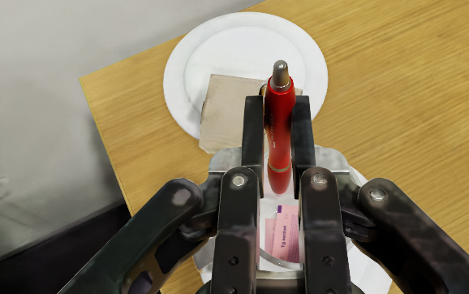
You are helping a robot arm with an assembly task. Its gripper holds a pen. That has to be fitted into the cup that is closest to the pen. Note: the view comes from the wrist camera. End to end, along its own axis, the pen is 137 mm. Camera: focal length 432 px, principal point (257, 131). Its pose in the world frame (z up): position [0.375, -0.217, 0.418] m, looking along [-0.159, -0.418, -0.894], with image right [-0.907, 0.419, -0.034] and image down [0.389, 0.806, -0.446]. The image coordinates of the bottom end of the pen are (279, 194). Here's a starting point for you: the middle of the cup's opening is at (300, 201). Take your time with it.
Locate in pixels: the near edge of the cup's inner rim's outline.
(293, 263)
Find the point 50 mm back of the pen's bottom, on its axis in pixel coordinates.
(279, 162)
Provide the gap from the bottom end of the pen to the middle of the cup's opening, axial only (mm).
25.8 mm
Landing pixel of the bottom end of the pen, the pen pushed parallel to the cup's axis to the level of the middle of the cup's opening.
(278, 206)
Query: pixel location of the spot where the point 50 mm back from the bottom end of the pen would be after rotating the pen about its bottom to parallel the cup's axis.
(280, 163)
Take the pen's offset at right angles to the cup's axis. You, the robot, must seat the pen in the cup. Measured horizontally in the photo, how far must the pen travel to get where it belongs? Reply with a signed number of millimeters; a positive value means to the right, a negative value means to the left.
+13.9 mm
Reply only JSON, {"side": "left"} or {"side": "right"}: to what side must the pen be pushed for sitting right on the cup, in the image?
{"side": "right"}
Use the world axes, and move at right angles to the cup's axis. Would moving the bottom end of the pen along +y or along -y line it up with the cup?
+y
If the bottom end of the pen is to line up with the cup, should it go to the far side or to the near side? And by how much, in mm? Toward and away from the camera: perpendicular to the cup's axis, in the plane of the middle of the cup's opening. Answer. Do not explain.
far side, 5.3 mm
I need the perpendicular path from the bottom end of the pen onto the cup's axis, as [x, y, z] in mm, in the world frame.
[-14.6, 3.1, 0.0]
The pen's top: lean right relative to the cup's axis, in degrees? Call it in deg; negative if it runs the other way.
-1
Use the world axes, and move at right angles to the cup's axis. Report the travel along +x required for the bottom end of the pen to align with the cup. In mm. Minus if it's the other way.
-14.6
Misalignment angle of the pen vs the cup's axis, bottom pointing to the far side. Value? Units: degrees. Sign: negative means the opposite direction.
-1
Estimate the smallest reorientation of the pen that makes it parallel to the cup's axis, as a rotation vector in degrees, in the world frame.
[-1, 0, 0]
